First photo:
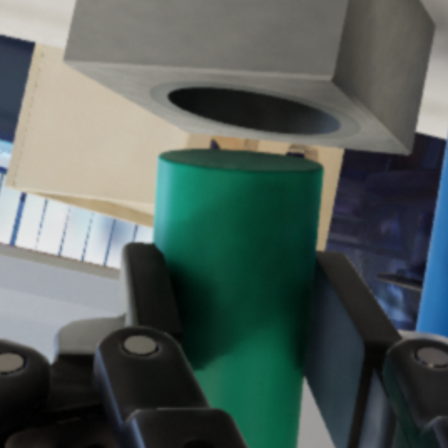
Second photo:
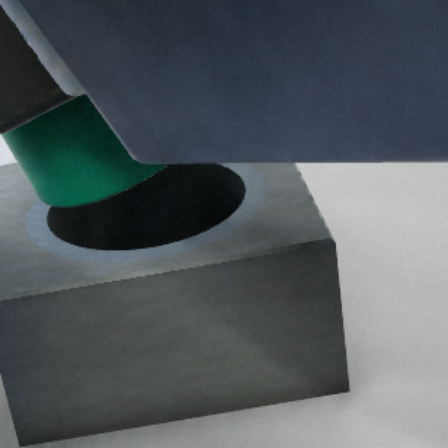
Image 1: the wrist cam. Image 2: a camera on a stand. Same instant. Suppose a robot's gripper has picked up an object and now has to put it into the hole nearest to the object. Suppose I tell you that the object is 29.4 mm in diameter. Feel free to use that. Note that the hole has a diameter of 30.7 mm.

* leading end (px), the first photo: [239, 159]
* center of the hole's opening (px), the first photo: [252, 112]
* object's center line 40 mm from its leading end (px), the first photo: [223, 370]
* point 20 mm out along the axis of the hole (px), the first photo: [230, 222]
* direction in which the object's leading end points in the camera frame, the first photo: [0.05, -0.98, -0.18]
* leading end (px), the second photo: [124, 150]
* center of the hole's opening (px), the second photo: [145, 201]
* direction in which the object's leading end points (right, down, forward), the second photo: [0.47, 0.79, 0.39]
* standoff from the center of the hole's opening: 8.3 mm
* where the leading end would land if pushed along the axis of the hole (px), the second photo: [132, 199]
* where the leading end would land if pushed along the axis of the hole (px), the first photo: [248, 114]
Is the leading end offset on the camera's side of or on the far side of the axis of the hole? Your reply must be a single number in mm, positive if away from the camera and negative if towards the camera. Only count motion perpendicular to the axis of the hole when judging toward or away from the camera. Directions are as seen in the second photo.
+1.5
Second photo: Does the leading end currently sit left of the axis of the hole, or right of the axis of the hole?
left
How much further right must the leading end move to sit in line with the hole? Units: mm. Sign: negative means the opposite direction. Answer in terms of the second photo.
+1.8
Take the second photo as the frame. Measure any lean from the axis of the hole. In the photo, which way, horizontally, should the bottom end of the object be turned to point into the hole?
Left
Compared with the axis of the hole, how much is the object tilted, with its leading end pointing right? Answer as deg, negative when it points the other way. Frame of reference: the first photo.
-6.7
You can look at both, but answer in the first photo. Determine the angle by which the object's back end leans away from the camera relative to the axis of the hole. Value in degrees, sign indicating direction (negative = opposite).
+16.2
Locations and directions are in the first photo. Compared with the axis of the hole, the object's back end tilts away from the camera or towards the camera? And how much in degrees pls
away, 16.2°
